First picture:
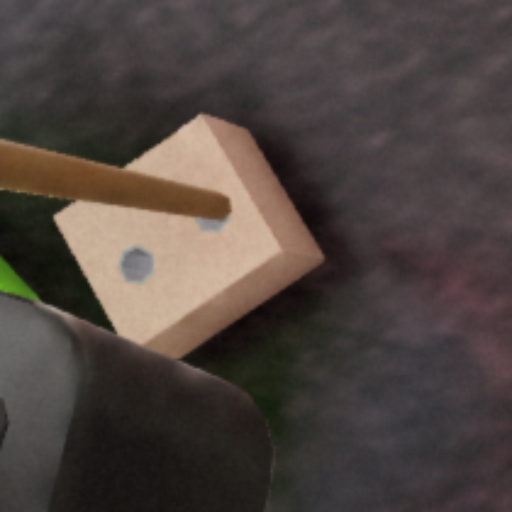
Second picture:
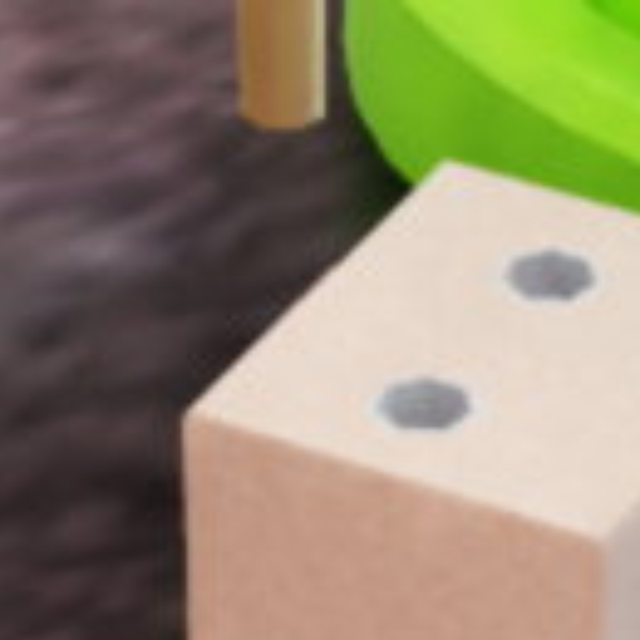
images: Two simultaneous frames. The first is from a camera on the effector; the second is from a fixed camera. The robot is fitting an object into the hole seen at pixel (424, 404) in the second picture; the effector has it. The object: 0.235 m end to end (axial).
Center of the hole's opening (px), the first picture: [212, 213]
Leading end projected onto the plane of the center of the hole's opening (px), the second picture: [287, 437]
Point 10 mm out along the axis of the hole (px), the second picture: [425, 254]
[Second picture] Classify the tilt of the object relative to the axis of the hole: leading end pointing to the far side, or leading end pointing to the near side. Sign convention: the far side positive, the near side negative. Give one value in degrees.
-1
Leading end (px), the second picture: [282, 109]
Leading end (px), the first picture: [218, 207]
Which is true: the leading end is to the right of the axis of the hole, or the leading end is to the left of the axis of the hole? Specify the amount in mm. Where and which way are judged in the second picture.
Left, 7.7 mm
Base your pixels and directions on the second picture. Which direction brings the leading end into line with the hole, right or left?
Right
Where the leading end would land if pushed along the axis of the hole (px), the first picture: [260, 217]
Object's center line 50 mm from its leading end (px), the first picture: [95, 183]
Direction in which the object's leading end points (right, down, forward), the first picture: [0.37, 0.22, 0.90]
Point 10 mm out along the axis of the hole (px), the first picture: [191, 208]
